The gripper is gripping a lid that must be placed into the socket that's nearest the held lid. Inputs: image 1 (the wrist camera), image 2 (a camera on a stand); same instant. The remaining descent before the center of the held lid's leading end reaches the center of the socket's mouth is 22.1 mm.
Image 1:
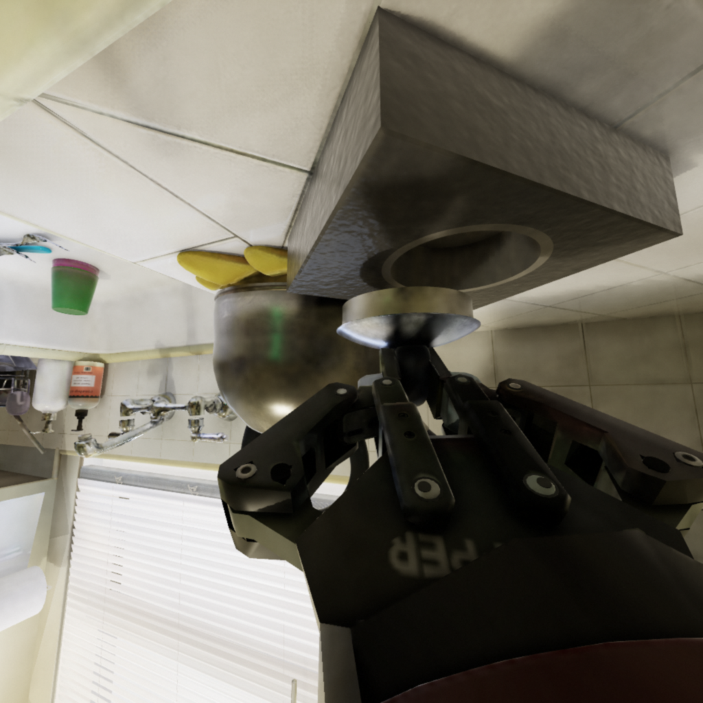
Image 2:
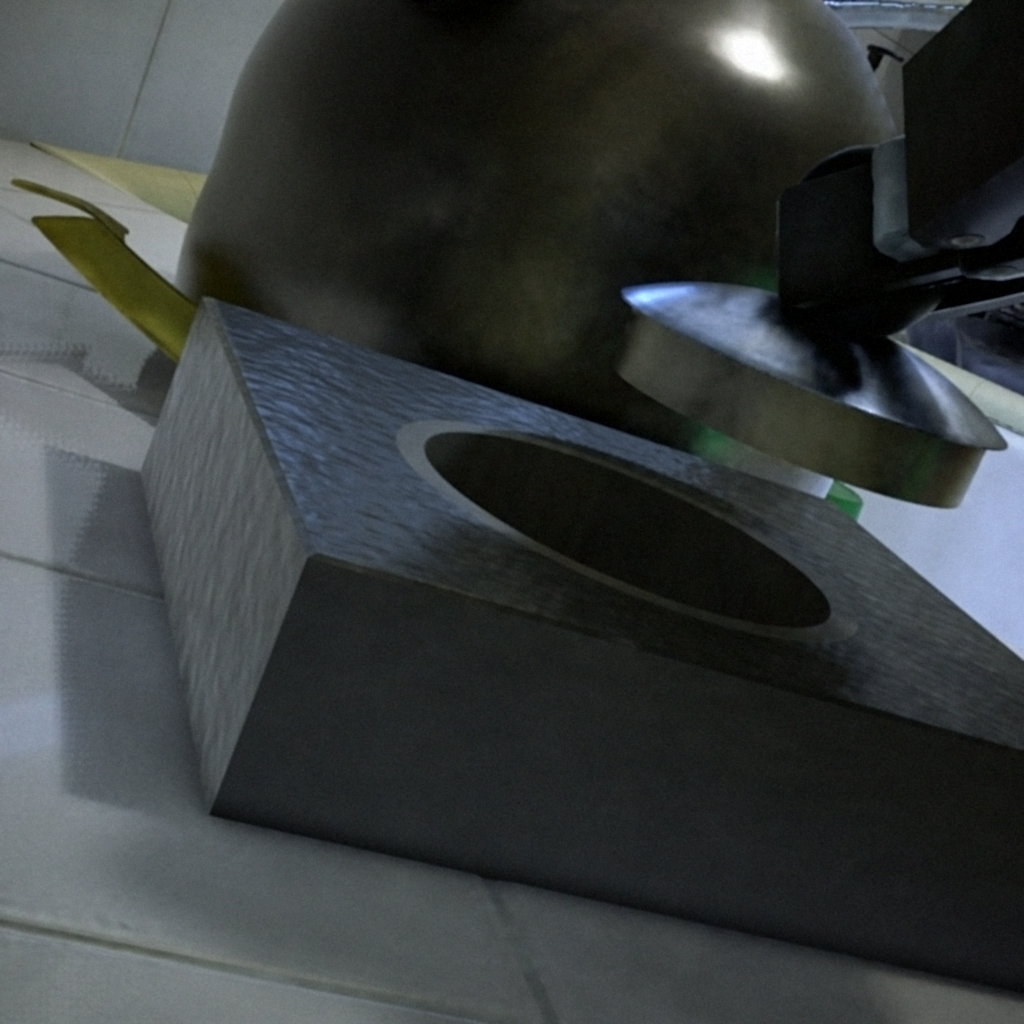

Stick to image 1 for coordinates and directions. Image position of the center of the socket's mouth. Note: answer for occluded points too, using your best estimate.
(460, 267)
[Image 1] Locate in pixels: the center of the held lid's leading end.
(404, 307)
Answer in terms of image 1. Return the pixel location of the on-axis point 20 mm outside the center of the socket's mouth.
(462, 302)
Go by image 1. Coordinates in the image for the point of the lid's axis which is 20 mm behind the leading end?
(406, 344)
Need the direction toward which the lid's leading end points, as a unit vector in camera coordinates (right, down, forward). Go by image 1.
[-0.01, -0.99, 0.13]
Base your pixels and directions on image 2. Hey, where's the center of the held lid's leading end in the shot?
(785, 430)
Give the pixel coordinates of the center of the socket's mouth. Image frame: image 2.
(628, 523)
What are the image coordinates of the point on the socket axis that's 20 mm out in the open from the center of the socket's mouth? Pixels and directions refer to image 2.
(673, 418)
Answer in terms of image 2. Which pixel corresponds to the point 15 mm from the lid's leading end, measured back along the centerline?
(817, 354)
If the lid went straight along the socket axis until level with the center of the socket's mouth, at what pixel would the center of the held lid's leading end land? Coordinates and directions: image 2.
(737, 538)
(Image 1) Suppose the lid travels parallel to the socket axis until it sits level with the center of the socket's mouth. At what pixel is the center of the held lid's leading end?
(403, 269)
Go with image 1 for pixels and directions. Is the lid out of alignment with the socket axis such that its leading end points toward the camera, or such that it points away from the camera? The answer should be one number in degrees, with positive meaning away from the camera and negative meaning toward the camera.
-1
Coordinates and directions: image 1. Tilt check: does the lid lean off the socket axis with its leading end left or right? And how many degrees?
0°
